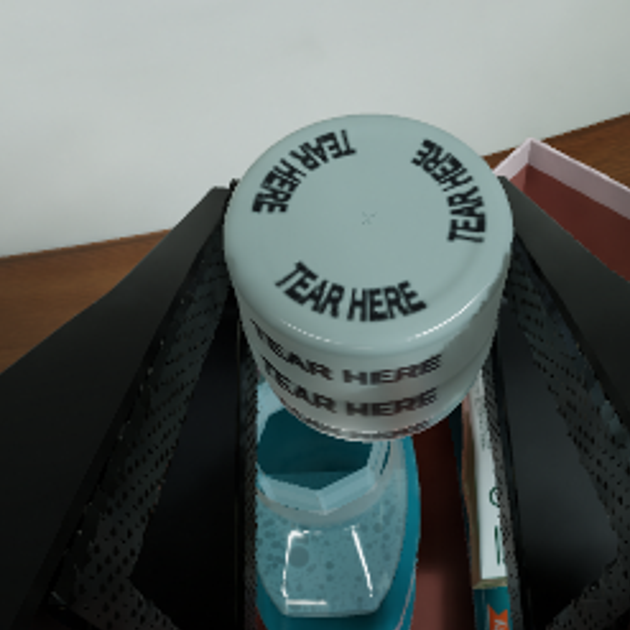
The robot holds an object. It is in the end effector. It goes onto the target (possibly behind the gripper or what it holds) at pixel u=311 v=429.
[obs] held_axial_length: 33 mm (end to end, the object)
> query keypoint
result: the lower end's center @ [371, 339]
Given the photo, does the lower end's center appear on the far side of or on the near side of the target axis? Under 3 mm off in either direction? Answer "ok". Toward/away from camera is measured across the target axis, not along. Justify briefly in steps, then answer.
Lower end at [371, 339], target at [311, 429]
Gap along the axis ≈ 28.5 mm
Pushed straight on, it lands at [376, 416]
Its miss has a component of 3.3 px to the far side
Scale that way ≈ 5.07 px/mm
Offset = 3.3 / 5.07 = 0.7 mm
So: ok
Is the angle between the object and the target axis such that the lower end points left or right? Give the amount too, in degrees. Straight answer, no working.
0 degrees
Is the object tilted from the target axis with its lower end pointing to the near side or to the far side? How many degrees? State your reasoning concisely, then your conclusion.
Lower end at [371, 339]
30 mm back along its center line: [368, 228]
If it were straight, that would be at [362, 206]
The difference has a component of 22.1 px to the near side
At about 7.05 px/mm, that's 22.1 / 7.05 = 3.1 mm
Its top leans asin(3.1 / 30) = 6° that way, so its lower end points to the far side
So: 6 degrees to the far side
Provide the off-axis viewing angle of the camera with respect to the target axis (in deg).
23
